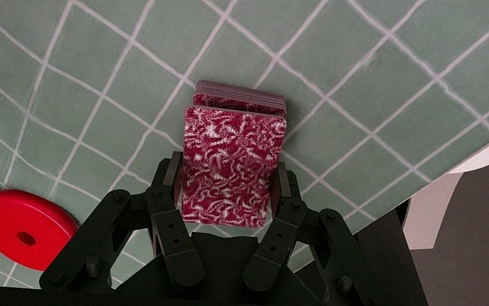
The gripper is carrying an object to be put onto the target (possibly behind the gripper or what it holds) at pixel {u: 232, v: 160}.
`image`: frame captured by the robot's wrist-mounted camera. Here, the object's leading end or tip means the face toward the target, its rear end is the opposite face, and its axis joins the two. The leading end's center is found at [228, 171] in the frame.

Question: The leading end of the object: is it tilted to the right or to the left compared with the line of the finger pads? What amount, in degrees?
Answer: Unclear from this view: somewhere between 20 degrees left and 14 degrees right. I'd look again from closer, or from another side.

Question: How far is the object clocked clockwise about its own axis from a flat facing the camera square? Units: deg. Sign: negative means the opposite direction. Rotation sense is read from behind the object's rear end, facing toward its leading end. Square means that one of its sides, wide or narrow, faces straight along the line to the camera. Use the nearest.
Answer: 2

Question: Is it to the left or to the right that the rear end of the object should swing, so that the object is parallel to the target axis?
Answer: Left

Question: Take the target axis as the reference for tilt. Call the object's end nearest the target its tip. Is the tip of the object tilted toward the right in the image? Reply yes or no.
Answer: no
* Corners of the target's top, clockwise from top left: [192, 91], [288, 108], [265, 216], [188, 201]
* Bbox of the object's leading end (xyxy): [181, 105, 280, 223]
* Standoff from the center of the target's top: 13.4 mm
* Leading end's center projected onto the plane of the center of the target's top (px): [232, 160]
